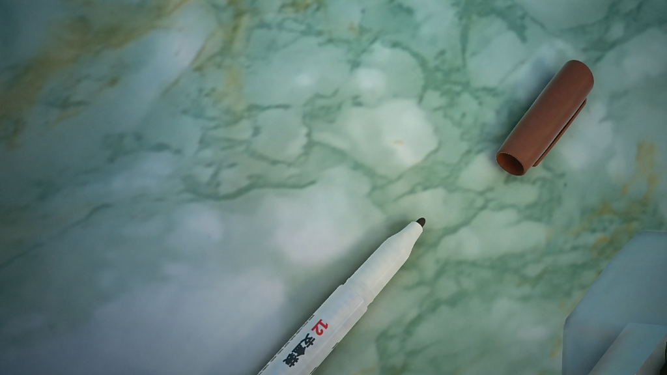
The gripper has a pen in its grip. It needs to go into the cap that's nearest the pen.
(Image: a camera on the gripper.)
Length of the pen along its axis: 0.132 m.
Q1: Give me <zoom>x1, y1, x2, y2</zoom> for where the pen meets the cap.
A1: <zoom>310, 50, 560, 300</zoom>
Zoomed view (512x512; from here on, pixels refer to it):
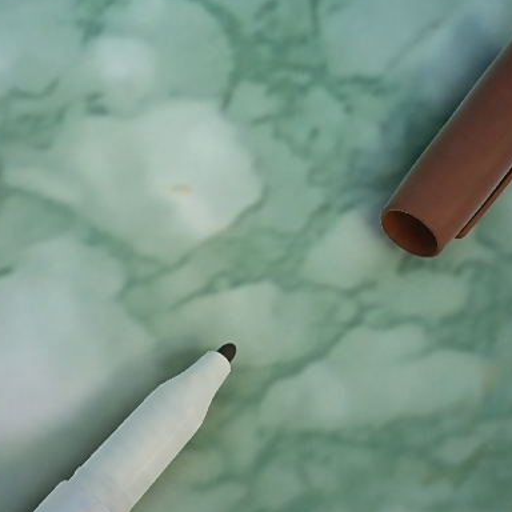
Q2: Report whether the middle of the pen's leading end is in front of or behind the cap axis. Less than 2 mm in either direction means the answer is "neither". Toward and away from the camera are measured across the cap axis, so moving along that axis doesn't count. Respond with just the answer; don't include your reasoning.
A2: neither
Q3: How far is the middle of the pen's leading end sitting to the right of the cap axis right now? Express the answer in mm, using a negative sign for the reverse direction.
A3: -9.9
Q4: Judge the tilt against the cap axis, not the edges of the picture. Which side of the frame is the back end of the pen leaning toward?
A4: Left
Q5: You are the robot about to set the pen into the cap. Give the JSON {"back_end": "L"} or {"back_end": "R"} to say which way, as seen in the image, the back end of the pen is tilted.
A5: {"back_end": "L"}
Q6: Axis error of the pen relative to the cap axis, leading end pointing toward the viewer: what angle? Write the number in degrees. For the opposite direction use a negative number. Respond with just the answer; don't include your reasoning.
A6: -4
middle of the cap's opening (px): [409, 233]
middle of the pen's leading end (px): [234, 344]
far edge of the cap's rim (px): [399, 245]
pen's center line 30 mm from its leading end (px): [101, 492]
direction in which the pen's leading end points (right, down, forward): [0.64, -0.65, 0.41]
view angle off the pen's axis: 63 deg
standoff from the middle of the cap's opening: 31.8 mm
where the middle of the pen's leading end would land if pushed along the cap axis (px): [356, 192]
